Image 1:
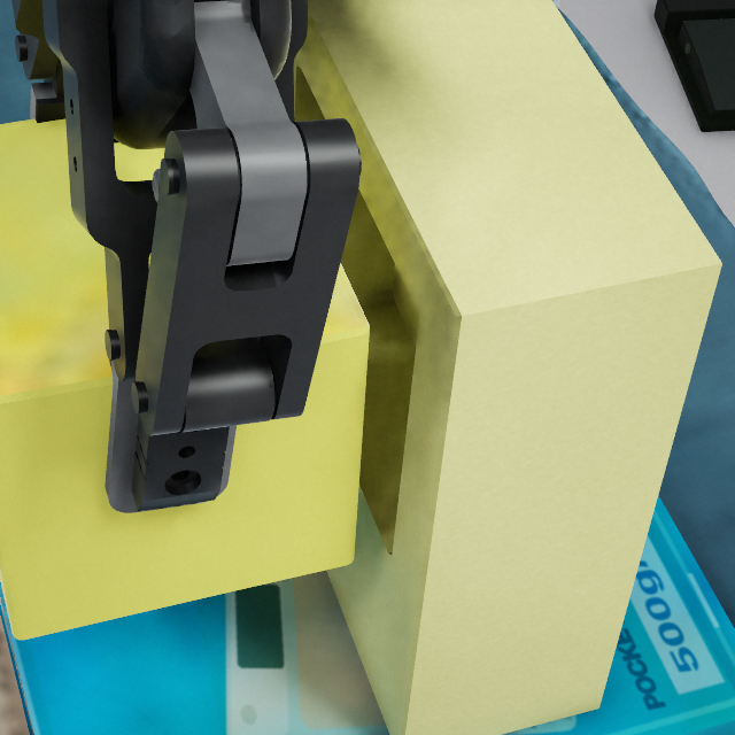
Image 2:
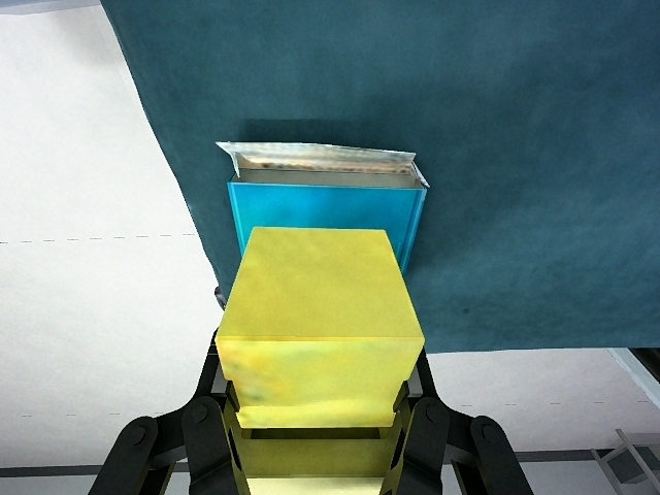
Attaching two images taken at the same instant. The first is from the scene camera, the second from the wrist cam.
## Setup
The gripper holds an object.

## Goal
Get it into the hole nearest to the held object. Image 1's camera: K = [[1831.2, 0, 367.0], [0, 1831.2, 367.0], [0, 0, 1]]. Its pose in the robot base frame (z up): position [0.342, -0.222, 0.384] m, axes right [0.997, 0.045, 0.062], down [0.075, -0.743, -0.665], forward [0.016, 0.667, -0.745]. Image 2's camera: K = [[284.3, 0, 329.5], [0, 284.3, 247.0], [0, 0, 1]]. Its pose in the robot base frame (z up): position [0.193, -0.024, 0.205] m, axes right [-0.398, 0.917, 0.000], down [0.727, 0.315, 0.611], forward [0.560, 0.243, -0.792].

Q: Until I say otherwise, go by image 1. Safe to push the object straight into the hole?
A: Yes. It's lined up and straight, so slide it straight in.
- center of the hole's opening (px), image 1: (344, 313)
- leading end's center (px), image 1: (311, 322)
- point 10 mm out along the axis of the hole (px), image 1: (297, 322)
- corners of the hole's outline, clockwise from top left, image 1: (296, 59), (419, 314), (392, 562), (287, 312)
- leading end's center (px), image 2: (317, 361)
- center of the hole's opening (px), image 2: (317, 369)
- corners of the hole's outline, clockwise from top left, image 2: (264, 318), (371, 320), (390, 439), (240, 439)
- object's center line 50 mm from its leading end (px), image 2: (320, 301)
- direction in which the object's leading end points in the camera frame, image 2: [-0.05, 0.81, 0.59]
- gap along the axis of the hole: 7 mm
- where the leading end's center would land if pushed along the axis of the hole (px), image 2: (317, 368)
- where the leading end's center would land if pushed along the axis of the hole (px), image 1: (344, 315)
